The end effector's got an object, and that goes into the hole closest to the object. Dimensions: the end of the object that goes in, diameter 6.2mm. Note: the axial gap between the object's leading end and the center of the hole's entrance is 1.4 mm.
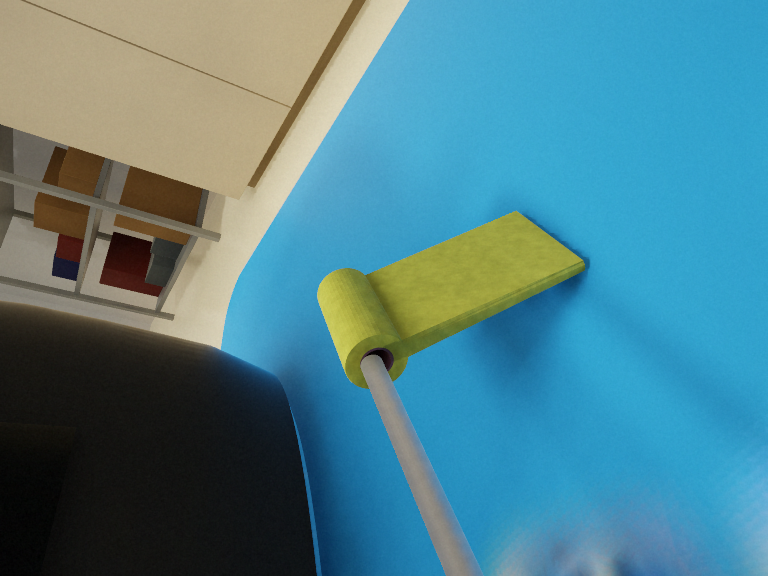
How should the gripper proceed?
Shift the object 1.5 mm to the right and 1.7 mm away from the viewer. Then guide it straight in.

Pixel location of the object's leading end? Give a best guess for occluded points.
(371, 363)

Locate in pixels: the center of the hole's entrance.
(377, 362)

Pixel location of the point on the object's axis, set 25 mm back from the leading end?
(399, 426)

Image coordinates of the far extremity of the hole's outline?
(381, 373)

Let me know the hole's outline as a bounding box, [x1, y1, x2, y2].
[362, 349, 391, 374]

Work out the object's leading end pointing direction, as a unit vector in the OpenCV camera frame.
[-0.27, -0.47, 0.84]

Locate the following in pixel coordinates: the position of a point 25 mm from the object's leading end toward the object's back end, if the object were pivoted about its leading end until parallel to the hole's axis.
(399, 425)

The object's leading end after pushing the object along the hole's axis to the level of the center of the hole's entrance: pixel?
(369, 360)
